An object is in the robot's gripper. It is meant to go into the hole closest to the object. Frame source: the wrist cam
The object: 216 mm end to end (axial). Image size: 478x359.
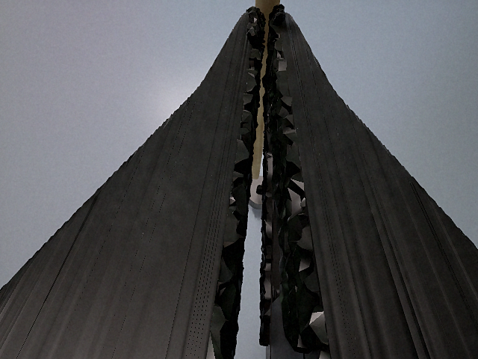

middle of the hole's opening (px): [261, 190]
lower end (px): [254, 174]
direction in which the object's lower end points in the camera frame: [0.03, 0.19, 0.98]
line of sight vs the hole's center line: 10°
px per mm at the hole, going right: 1.2
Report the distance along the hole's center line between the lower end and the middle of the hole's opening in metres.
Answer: Unclear from nearly end-on: about 0.029 to 0.059 m. A look from the side would settle it.
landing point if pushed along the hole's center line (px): [253, 184]
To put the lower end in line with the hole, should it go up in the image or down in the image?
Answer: down
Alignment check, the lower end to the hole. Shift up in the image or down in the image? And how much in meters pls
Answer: 0.005 m down
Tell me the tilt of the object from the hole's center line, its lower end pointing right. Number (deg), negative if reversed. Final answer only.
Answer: 1
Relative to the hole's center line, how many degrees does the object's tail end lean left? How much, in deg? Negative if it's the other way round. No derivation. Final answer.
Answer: 1
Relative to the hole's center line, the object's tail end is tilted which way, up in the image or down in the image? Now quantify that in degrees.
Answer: 0°
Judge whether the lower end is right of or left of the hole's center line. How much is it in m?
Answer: 0.007 m left
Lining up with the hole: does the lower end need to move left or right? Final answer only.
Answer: right
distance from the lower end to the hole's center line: 0.008 m
